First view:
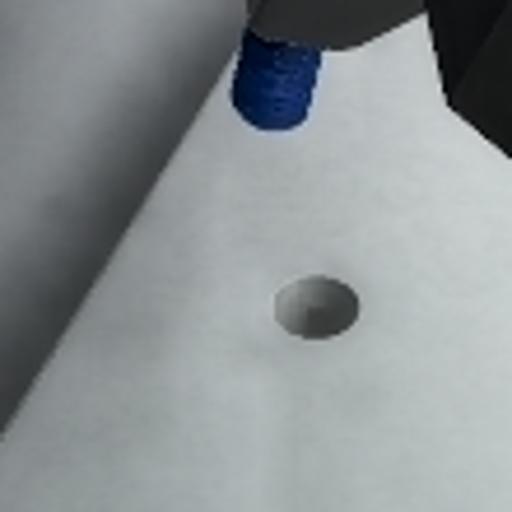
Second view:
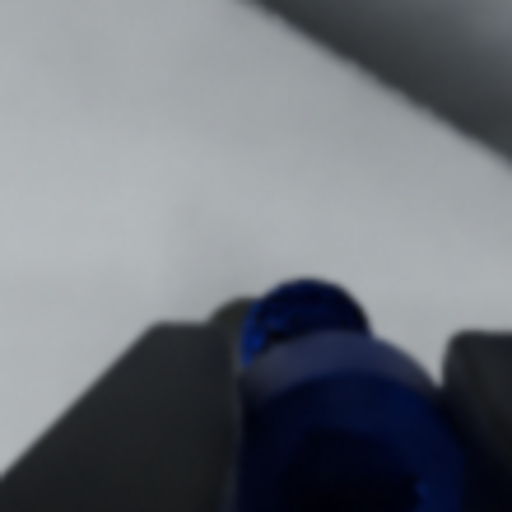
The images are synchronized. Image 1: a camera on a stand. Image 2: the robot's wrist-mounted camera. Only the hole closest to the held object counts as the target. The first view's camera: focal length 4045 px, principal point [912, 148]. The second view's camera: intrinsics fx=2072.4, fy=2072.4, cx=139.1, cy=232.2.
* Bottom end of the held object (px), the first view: [269, 102]
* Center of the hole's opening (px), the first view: [315, 306]
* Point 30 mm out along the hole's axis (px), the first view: [320, 100]
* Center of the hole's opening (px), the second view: [255, 354]
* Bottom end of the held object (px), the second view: [305, 339]
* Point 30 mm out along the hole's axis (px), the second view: [319, 420]
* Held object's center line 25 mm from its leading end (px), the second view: [340, 473]
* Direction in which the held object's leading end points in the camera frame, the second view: [0.01, -0.22, 0.98]
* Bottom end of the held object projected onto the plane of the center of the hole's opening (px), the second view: [239, 284]
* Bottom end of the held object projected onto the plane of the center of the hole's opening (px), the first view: [266, 320]

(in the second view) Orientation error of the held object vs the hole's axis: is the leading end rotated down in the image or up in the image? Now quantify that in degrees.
Up, 8°

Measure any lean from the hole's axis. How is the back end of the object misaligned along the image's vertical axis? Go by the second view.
Tilted down

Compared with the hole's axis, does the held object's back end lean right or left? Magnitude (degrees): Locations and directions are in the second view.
Left, 5°

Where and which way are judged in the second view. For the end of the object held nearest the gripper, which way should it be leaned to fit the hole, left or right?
right

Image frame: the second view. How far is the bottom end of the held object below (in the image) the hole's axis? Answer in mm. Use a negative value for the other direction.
-5.4
